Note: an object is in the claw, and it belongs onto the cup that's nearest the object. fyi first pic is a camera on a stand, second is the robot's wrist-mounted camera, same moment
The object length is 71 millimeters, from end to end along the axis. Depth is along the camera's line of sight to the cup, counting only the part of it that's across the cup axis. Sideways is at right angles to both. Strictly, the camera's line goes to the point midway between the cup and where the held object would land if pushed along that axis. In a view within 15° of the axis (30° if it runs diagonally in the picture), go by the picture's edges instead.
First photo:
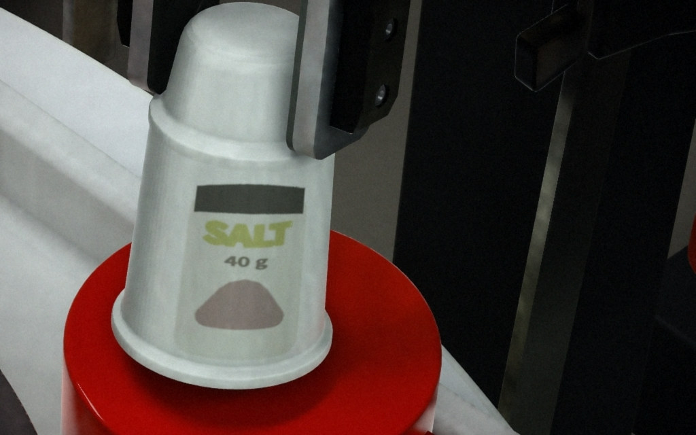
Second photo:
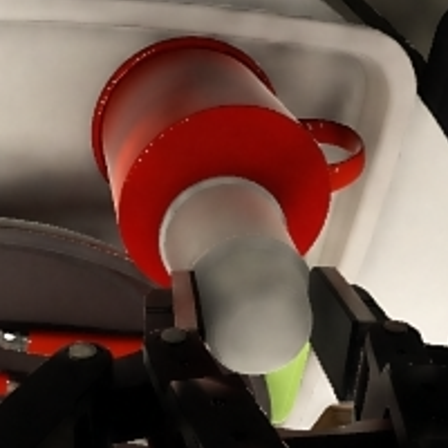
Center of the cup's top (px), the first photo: [253, 339]
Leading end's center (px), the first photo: [221, 330]
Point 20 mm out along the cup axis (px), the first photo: [258, 271]
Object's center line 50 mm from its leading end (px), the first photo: [244, 119]
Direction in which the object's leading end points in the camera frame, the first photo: [-0.11, 0.87, 0.48]
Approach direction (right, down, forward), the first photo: [-0.07, 0.74, 0.67]
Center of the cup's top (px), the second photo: [229, 210]
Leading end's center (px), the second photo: [223, 238]
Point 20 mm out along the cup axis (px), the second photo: [243, 240]
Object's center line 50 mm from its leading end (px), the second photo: [248, 299]
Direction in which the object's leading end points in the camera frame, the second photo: [0.01, -0.31, 0.95]
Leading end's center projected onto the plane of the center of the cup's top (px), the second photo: [219, 229]
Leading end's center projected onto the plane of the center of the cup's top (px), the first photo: [220, 352]

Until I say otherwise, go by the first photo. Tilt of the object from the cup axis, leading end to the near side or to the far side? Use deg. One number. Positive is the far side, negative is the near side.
-13

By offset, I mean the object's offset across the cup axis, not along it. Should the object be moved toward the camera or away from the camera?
away from the camera

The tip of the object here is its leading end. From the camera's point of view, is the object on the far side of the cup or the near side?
The near side

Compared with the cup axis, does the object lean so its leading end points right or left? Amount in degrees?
Left, 2 degrees

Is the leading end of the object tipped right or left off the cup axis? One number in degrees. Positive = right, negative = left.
-2
